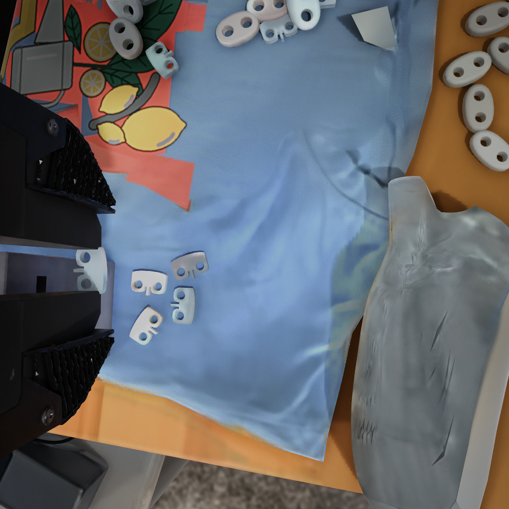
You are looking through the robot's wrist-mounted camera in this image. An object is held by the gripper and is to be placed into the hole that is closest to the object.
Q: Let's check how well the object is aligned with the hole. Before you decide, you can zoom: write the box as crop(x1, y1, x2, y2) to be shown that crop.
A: crop(0, 150, 210, 360)
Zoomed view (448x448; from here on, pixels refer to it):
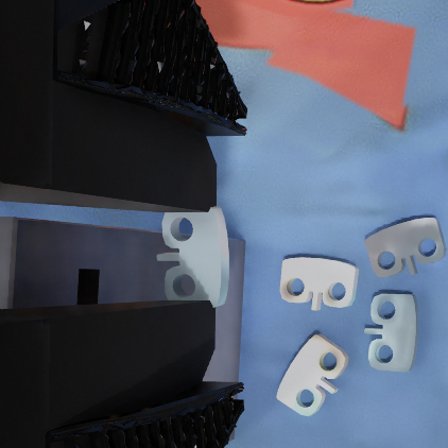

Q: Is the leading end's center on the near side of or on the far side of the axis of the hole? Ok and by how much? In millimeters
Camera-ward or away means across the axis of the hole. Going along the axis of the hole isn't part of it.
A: Far side, 3.0 mm

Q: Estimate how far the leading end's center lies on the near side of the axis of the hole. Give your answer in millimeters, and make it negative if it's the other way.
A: -3.0

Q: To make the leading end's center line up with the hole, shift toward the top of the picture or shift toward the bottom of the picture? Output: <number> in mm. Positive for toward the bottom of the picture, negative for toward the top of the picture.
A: 13.6

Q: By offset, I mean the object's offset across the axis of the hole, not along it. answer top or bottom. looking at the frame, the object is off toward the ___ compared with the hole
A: top

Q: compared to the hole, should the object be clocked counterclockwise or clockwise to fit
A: clockwise

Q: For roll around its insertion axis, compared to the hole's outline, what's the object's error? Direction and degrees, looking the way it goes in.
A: Counterclockwise 8°

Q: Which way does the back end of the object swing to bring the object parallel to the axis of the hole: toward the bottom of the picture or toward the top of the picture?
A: Down

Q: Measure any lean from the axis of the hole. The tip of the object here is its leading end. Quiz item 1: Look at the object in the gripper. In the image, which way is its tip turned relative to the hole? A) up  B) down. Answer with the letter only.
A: B

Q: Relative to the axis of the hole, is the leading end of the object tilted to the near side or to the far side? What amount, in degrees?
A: Far side, 1°

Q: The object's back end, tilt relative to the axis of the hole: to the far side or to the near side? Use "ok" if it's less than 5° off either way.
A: ok

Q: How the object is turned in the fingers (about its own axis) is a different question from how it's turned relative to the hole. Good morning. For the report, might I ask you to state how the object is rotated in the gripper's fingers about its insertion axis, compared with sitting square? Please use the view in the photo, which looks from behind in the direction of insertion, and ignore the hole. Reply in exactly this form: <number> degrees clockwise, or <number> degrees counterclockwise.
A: 7 degrees counterclockwise
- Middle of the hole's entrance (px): x=85, y=328
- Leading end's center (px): x=161, y=256
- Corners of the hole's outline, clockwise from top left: x=78, y=268, x=99, y=269, x=92, y=387, x=71, y=390
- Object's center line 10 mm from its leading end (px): x=213, y=256
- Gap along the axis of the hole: 11.8 mm
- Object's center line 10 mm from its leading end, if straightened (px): x=213, y=258
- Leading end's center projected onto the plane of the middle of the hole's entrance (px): x=100, y=254
